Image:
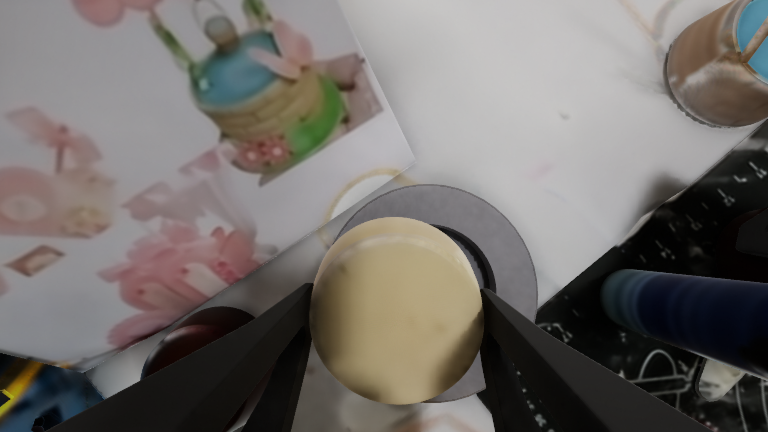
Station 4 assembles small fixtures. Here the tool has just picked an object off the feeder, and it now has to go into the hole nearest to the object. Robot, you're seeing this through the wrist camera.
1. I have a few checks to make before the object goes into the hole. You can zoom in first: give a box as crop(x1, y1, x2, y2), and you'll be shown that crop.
crop(260, 132, 560, 432)
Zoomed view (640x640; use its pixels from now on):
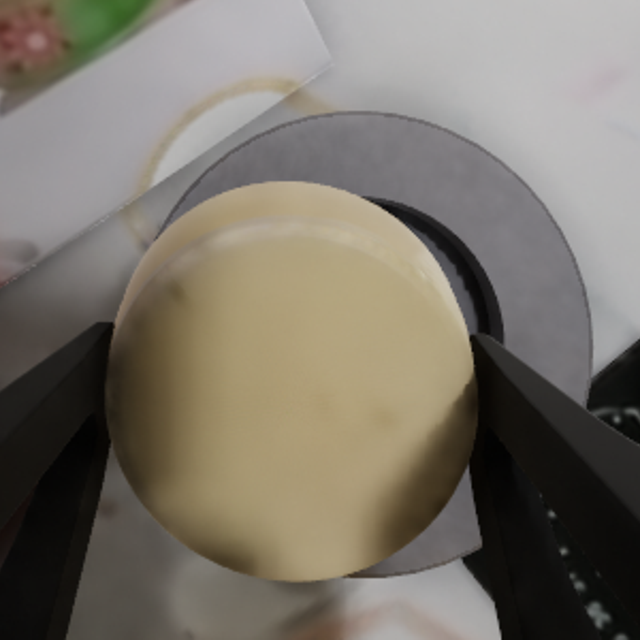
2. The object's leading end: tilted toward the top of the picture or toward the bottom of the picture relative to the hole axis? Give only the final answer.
up
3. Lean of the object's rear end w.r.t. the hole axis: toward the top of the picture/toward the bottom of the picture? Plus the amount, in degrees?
9° down
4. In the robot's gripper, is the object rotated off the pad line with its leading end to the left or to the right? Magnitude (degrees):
0°
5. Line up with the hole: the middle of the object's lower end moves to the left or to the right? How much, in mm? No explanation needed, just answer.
16.9 mm right
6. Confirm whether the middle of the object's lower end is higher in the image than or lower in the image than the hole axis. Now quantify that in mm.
1.2 mm higher
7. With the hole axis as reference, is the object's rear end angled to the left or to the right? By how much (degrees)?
0°
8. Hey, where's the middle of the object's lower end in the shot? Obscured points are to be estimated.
[288, 351]
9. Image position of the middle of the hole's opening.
[360, 336]
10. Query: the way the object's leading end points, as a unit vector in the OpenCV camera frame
[0.04, -0.05, 1.00]
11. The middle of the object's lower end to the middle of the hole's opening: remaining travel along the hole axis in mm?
Can't tell exactly from nearly end-on: roughly 27 to 45 mm. A look from the side would settle it.
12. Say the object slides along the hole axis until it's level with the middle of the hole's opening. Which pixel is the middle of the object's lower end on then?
[289, 331]
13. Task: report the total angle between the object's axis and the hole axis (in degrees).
9
